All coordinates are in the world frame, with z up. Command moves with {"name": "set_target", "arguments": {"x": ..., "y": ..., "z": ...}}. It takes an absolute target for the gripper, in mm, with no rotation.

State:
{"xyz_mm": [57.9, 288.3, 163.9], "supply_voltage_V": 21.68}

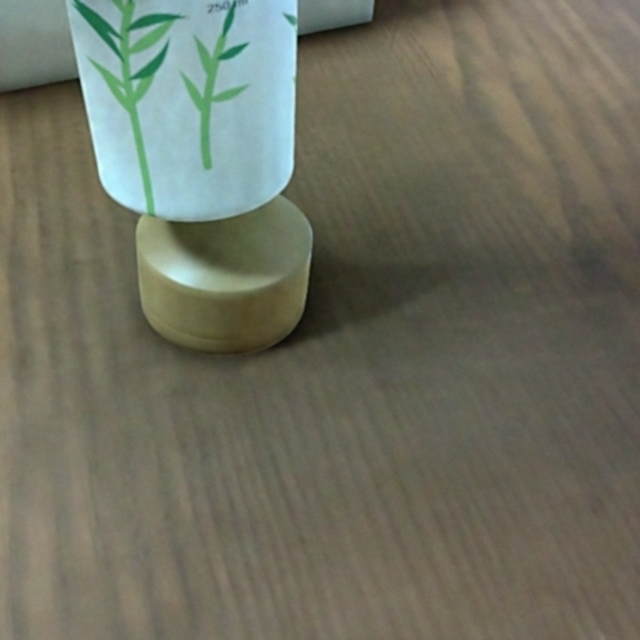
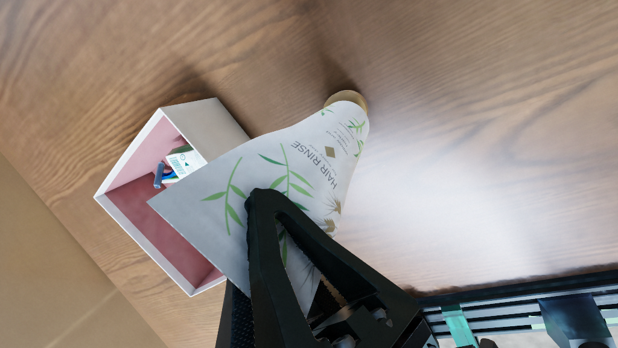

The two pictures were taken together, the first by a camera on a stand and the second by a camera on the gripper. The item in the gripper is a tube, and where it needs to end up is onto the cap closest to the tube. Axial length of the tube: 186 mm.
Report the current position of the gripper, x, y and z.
[57.9, 288.3, 163.9]
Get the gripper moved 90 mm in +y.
{"name": "set_target", "arguments": {"x": 57.9, "y": 378.3, "z": 163.9}}
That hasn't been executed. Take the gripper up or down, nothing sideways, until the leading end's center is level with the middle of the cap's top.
{"name": "set_target", "arguments": {"x": 57.9, "y": 288.3, "z": 142.2}}
